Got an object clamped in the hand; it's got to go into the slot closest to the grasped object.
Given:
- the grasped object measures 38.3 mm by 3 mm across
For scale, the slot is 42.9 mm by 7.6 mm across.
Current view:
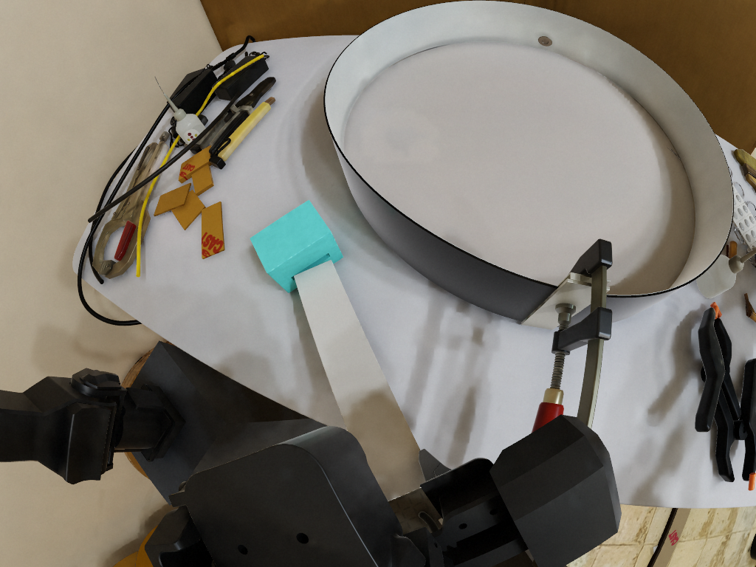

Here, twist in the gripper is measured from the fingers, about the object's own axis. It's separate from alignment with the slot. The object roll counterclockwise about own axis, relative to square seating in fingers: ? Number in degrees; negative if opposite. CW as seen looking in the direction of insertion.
-12

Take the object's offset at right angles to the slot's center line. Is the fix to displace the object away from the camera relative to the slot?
Yes

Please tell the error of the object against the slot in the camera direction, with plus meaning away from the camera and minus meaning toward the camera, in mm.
-5.7 mm

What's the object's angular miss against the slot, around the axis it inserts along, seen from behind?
7 degrees clockwise

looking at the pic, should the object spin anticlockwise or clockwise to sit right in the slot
anticlockwise

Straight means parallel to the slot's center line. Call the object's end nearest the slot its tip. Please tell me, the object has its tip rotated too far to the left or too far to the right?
Too far to the right.

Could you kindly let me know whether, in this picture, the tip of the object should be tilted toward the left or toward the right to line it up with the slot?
The tip should be tilted toward the left.

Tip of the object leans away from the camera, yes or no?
Yes

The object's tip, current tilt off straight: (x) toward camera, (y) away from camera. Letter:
y
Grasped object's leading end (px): (312, 268)
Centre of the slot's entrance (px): (310, 266)
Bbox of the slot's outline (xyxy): [290, 253, 330, 280]
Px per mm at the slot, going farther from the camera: 0.5
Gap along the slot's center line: 5.8 mm
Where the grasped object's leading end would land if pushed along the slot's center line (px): (309, 263)
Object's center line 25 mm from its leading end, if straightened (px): (325, 288)
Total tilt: 18 degrees
